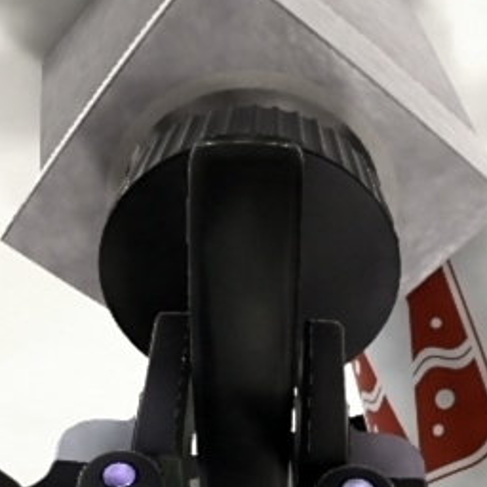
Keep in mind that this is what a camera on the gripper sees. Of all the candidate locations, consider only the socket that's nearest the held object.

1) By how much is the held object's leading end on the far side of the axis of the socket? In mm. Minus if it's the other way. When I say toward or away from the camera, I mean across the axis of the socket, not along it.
-5
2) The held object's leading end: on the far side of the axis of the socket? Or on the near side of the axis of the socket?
Near side
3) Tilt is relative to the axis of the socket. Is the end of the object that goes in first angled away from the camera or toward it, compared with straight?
away
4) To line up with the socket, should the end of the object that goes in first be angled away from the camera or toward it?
toward
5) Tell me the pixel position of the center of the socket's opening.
(251, 209)
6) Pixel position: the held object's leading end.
(251, 232)
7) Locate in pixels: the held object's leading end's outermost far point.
(242, 338)
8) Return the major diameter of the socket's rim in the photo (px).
258 px
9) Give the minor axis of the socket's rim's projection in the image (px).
221 px
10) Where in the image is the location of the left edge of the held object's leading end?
(116, 222)
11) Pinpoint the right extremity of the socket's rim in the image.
(380, 220)
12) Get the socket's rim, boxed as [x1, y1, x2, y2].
[123, 88, 381, 310]
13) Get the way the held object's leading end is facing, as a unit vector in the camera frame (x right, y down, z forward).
[-0.02, -0.48, 0.88]
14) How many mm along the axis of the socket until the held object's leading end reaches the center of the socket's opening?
19 mm
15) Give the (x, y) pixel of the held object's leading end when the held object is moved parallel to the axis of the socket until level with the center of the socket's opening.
(254, 194)
